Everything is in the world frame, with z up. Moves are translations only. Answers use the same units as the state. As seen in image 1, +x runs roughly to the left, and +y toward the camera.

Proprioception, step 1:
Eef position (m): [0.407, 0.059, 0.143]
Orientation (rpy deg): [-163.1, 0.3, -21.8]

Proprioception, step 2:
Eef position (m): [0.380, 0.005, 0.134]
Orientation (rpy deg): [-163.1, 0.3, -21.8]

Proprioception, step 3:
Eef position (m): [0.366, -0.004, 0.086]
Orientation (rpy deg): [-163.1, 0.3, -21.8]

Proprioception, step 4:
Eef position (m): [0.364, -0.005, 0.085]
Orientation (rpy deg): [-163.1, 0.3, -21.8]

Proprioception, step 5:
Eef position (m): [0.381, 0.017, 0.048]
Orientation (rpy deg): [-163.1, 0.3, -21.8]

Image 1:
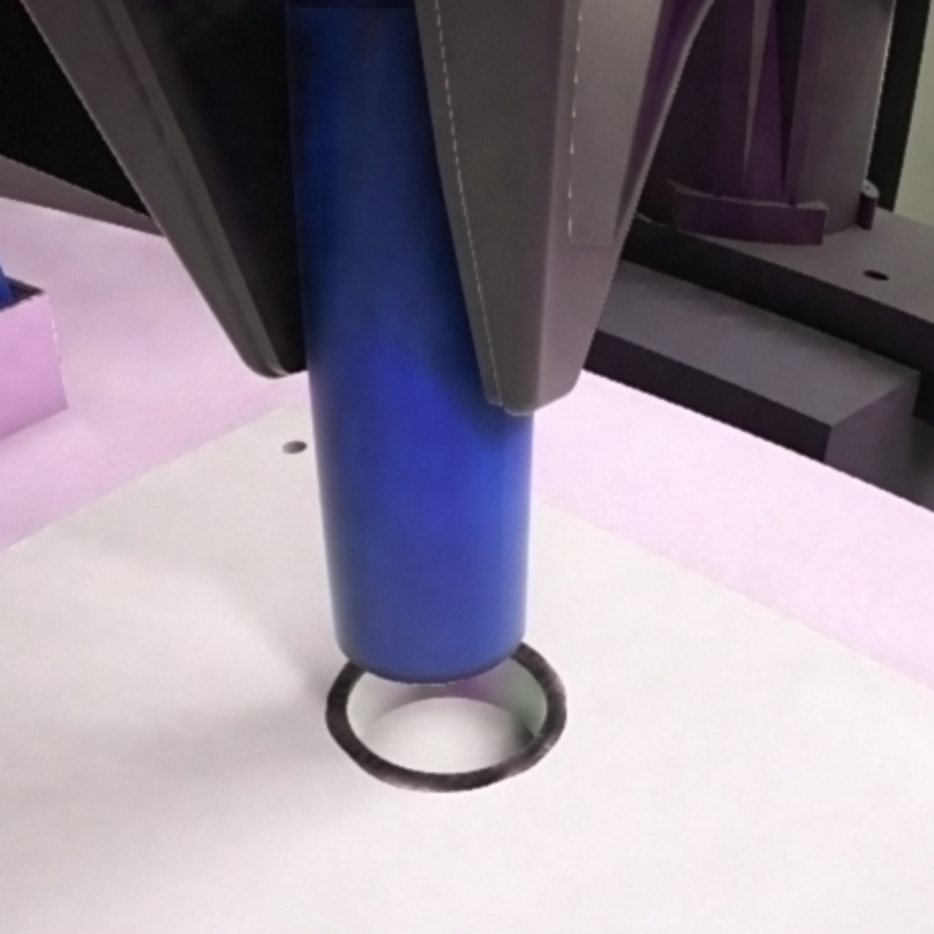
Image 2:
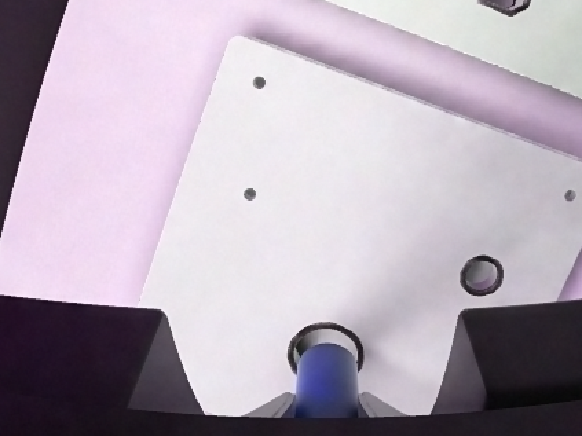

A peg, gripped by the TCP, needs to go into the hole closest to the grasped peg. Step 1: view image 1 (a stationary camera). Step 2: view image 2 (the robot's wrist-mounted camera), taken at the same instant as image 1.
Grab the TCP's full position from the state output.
[0.381, 0.017, 0.048]

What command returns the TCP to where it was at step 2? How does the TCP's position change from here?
[-0.001, -0.012, 0.086]
